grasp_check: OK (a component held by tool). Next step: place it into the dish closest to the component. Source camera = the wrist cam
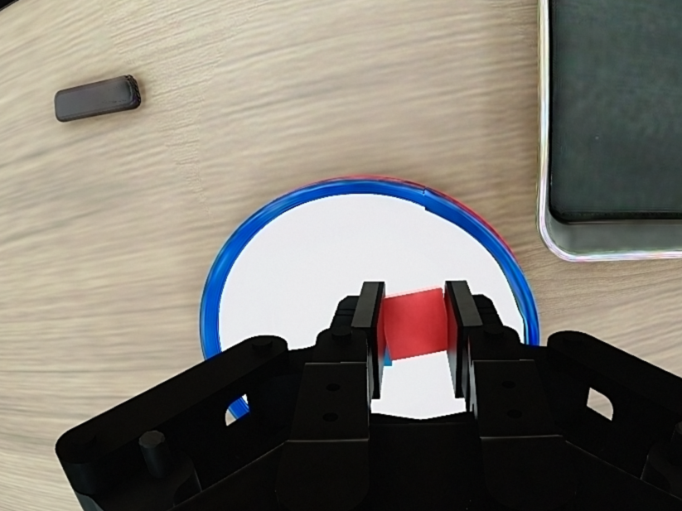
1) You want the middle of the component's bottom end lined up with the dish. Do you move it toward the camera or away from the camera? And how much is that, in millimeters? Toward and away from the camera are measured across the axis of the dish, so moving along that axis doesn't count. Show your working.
Leading end at [415, 317], dish at [364, 356]
Gap along the axis ≈ 17.7 mm
Pushed straight in, it lands at [415, 299]
Its miss has a component of 62.5 px toward the camera
Scale that way ≈ 2.27 px/mm
Offset = 62.5 / 2.27 = 27.5 mm
Answer: away, 27.5 mm

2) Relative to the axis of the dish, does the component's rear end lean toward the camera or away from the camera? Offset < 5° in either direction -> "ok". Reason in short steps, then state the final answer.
Leading end at [415, 317]
20 mm back along its center line: [415, 324]
If it were straight, that would be at [416, 343]
The difference has a component of 17.2 px toward the camera
At about 2.88 px/mm, that's 17.2 / 2.88 = 6.0 mm
Its rear end leans asin(6.0 / 20) = 17° that way, so its leading end points away from the camera
Answer: toward

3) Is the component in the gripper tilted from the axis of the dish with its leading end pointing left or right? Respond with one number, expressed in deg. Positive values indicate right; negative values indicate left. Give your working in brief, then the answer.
Leading end at [415, 317]
20 mm back along its center line: [415, 324]
If it were straight, that would be at [416, 343]
The difference has a component of 2.5 px left
At about 3.22 px/mm, that's 2.5 / 3.22 = 0.8 mm
Its rear end leans asin(0.8 / 20) = 2° that way, so its leading end points right
Answer: 2

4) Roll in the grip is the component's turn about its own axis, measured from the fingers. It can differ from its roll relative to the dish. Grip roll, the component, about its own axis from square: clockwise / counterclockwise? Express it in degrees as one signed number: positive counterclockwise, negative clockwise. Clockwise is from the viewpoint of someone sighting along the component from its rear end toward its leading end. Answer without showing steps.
10

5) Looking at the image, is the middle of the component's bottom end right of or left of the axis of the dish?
right

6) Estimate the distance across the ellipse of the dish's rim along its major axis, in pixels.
334 px

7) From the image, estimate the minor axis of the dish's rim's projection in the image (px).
293 px

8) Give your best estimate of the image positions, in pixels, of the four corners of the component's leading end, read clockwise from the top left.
[381, 295], [438, 284], [449, 339], [392, 350]

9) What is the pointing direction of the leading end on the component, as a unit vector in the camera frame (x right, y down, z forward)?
[-0.01, 0.12, 0.99]
